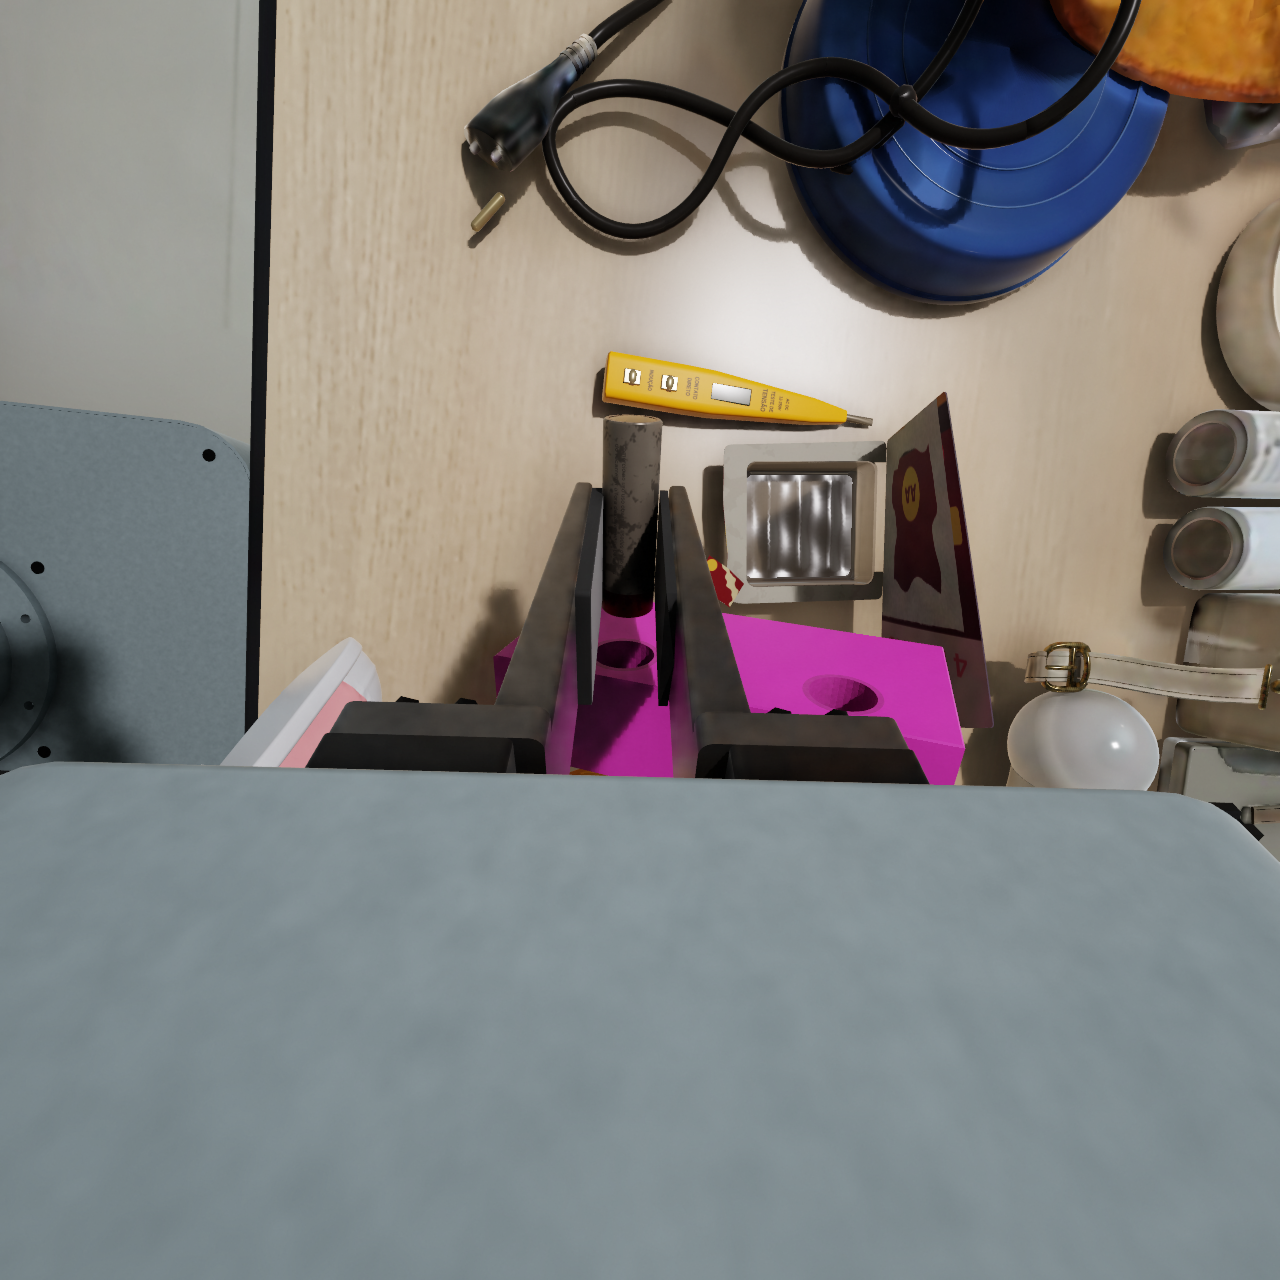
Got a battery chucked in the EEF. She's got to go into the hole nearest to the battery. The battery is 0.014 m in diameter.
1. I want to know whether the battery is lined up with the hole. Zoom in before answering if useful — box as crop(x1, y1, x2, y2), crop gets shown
crop(440, 360, 820, 740)
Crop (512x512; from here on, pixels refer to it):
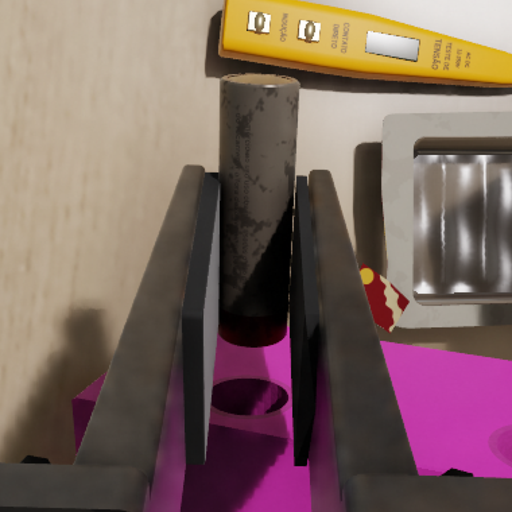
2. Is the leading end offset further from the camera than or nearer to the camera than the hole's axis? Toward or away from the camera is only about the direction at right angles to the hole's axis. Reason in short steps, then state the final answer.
Leading end at x=251, y=339, hole at x=247, y=396
Gap along the axis ≈ 14.0 mm
Pushed straight in, it lands at x=250, y=400
Its miss has a component of 4.3 px nearer to the camera
Scale that way ≈ 2.18 px/mm
Offset = 4.3 / 2.18 = 2.0 mm
Final answer: nearer
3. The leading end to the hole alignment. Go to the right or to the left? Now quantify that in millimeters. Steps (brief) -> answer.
Leading end at x=251, y=339, hole at x=247, y=396
Gap along the axis ≈ 14.0 mm
Pushed straight in, it lands at x=250, y=400
Its miss has a component of 3.0 px to the right
Scale that way ≈ 4.74 px/mm
Offset = 3.0 / 4.74 = 0.6 mm
Final answer: left, 0.6 mm
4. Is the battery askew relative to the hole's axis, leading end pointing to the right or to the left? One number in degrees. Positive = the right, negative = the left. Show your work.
Leading end at x=251, y=339
50 mm back along its center line: x=259, y=79
If it were straight, that would be at x=256, y=78
The difference has a component of 3.1 px to the right
At about 5.69 px/mm, that's 3.1 / 5.69 = 0.5 mm
Its rear end leans asin(0.5 / 50) = 1° that way, so its leading end points to the left
Final answer: -1
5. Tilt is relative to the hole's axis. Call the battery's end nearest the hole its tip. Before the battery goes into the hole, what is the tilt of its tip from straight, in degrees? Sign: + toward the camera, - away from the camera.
-2°
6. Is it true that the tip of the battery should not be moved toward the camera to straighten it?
No
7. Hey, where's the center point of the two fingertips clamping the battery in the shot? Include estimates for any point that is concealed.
x=255, y=240
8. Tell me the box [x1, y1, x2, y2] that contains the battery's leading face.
[218, 325, 285, 353]
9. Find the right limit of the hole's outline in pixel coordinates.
x=288, y=396
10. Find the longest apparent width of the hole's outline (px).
81 px
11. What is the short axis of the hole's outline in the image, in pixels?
37 px
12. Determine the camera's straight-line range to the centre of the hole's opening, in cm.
17.8 cm
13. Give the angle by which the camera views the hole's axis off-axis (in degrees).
63 deg
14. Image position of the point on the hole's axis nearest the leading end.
x=248, y=335
